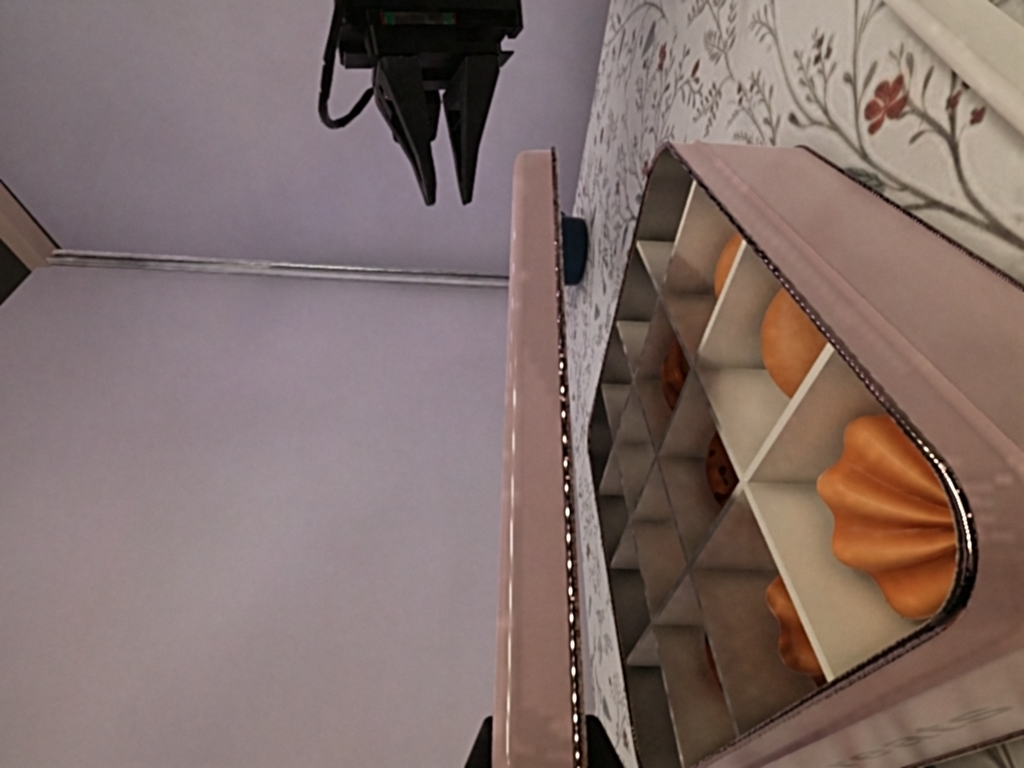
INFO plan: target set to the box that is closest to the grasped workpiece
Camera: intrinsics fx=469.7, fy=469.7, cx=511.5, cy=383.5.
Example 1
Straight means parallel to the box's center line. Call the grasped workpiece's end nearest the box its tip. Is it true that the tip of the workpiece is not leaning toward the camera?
No
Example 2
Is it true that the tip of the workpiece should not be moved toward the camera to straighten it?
Yes
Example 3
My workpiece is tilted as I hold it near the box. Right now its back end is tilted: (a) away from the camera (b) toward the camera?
a
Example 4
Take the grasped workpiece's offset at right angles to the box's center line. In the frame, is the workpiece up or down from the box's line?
It's down from the line in the frame.
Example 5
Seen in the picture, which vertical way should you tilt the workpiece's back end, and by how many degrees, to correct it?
Up, 2°
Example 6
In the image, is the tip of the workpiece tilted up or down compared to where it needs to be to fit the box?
up
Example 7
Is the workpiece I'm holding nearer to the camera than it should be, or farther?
It's farther than it should be.
